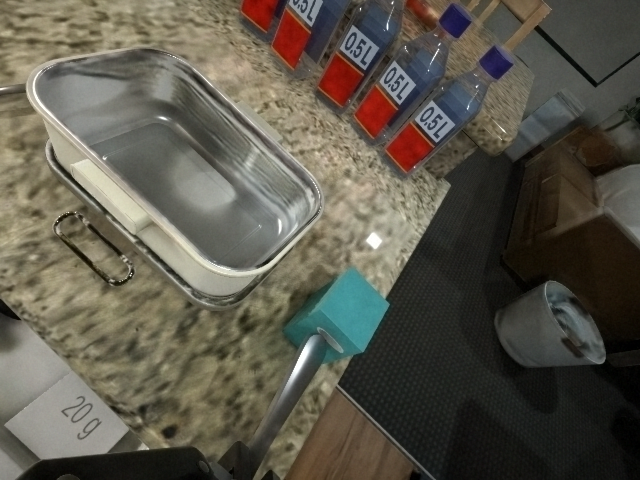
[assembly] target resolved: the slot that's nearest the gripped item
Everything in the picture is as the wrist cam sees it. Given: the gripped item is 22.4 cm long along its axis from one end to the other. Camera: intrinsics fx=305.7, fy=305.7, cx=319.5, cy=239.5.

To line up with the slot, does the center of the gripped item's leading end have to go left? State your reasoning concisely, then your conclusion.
Leading end at (321, 335), slot at (330, 340)
Gap along the axis ≈ 1.2 mm
Pushed straight in, it lands at (322, 334)
Its miss has a component of 9.5 px left
Scale that way ≈ 1.43 px/mm
Offset = 9.5 / 1.43 = 6.6 mm
Answer: no
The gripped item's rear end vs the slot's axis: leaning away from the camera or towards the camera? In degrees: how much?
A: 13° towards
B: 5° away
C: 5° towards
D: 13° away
A
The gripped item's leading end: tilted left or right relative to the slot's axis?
left
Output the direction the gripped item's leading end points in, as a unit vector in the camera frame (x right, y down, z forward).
[0.40, -0.41, 0.82]
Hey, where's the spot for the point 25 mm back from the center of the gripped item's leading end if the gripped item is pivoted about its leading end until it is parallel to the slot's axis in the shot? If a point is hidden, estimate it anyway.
(301, 364)
